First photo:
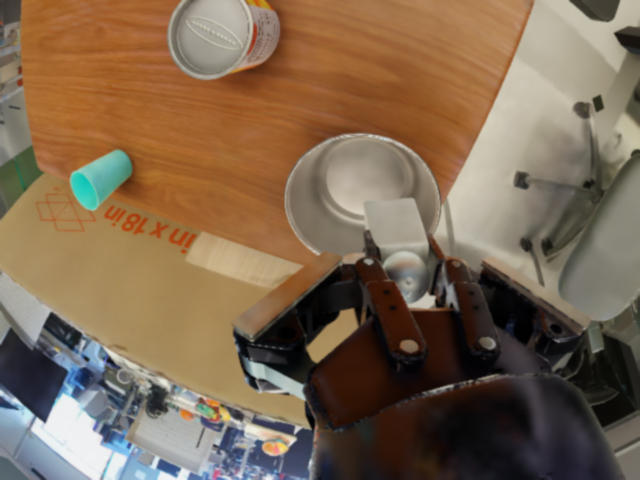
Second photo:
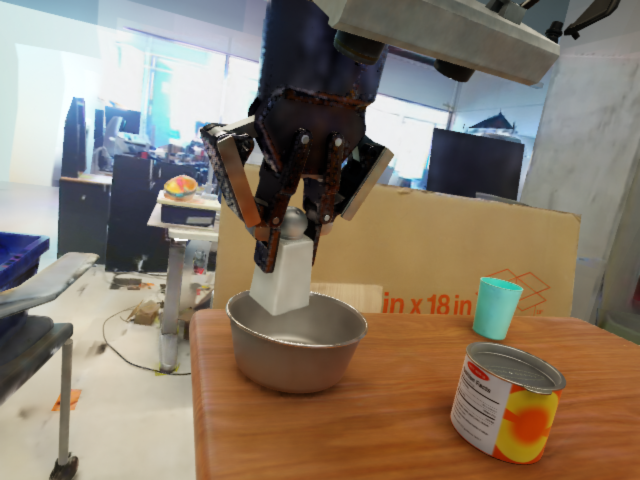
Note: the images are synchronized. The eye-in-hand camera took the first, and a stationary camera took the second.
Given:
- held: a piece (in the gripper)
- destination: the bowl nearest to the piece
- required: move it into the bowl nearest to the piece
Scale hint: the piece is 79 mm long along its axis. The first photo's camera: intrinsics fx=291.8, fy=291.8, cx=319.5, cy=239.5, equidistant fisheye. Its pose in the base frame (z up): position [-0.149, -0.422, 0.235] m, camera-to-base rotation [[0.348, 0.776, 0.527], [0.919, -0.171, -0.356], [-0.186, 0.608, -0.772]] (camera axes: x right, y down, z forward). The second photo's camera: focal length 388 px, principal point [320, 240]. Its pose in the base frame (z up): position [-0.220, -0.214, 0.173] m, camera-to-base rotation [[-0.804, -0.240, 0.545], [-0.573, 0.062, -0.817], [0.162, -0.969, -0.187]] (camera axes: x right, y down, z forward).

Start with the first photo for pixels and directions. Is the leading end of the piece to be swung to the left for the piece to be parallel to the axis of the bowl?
No

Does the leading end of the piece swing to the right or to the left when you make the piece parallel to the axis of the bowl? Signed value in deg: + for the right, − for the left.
6

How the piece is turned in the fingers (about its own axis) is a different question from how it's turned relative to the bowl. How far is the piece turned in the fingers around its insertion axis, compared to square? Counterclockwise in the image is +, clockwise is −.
8°

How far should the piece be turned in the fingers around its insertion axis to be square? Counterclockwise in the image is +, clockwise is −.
-8°

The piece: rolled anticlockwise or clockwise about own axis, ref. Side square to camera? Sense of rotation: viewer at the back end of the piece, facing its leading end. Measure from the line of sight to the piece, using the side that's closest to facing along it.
Clockwise

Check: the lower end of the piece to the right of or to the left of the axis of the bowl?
Right

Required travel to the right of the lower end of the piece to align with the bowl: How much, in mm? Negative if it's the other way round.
-21

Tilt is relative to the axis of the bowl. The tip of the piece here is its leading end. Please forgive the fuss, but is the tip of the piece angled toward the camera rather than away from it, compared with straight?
No

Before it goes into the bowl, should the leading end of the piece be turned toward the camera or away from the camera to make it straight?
toward
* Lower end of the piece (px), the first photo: [389, 222]
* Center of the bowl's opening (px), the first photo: [361, 211]
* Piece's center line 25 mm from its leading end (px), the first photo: [394, 239]
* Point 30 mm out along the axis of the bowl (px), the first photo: [358, 235]
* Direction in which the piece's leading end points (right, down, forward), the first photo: [0.09, -0.49, 0.87]
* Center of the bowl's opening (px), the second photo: [298, 311]
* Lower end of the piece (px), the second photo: [278, 300]
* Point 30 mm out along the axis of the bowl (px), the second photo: [303, 277]
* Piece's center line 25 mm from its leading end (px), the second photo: [282, 272]
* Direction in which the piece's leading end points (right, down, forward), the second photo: [-0.16, 0.92, 0.36]
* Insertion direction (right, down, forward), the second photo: [-0.16, 0.97, 0.19]
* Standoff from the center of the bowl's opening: 12 mm
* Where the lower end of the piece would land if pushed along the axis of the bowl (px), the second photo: [276, 313]
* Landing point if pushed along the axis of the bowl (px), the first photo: [389, 213]
